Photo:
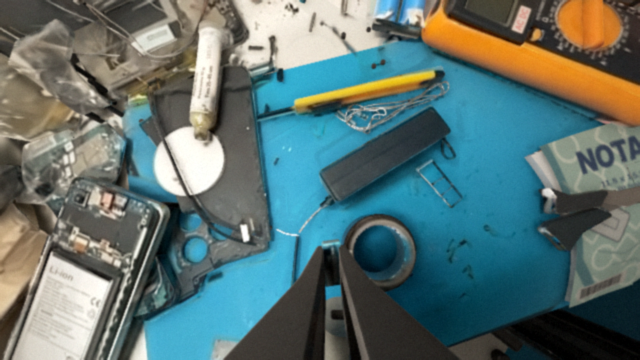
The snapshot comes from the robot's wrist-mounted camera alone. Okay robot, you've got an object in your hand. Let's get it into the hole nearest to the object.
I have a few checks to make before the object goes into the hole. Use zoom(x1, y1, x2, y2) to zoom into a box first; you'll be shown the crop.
zoom(250, 200, 400, 350)
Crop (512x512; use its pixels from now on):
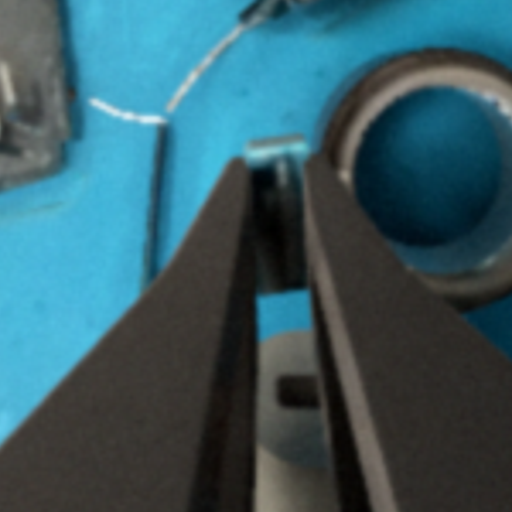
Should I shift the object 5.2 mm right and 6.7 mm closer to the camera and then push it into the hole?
No. Swing the object's rear end 3° right and 12° farther from the camera, pivoting on its leading end. Turn it 7° clockwise, as seen from its rear end. Then make that move, and slide it straight in.
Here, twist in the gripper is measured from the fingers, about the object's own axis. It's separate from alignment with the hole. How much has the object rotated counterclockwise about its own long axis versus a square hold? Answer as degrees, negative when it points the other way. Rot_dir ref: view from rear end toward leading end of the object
+7
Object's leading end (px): x=283, y=285
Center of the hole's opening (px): x=313, y=391
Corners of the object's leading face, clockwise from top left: x=253, y=278, x=309, y=270, x=314, y=291, x=256, y=300
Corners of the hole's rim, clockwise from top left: x=276, y=375, x=347, y=375, x=352, y=408, x=278, y=407
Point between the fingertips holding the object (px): x=277, y=186
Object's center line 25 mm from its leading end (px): x=276, y=165
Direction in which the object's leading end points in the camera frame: [0.06, 0.91, 0.41]
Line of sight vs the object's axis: 39°
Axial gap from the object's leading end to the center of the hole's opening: 13.3 mm
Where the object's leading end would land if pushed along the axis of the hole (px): x=282, y=354
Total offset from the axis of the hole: 8.5 mm
